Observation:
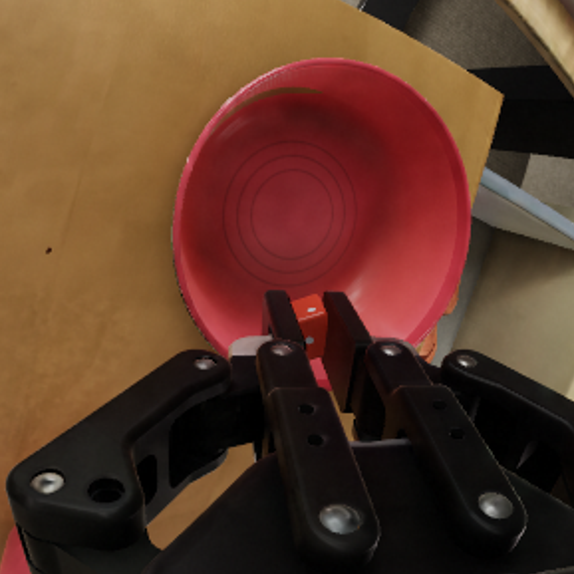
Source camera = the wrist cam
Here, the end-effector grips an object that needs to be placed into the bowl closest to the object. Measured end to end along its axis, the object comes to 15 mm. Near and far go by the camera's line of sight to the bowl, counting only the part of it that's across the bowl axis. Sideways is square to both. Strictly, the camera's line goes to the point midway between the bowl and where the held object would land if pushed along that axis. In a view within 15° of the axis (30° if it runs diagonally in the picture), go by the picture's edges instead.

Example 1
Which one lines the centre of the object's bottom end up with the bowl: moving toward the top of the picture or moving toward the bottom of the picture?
Up

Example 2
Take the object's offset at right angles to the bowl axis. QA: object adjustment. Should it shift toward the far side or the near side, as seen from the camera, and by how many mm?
Far side, 5 mm

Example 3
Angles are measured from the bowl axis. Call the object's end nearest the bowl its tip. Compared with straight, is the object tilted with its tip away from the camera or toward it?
It's tilted with its tip away from the camera.

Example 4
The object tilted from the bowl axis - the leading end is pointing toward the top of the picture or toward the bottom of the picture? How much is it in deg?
Up, 12°

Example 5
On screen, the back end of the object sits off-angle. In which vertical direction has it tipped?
Down
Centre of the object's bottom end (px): (301, 318)
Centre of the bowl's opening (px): (343, 232)
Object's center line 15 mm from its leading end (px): (309, 340)
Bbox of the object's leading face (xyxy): [273, 291, 329, 345]
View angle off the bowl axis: 30°
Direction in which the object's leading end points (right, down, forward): [0.01, -0.43, 0.90]
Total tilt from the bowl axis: 16°
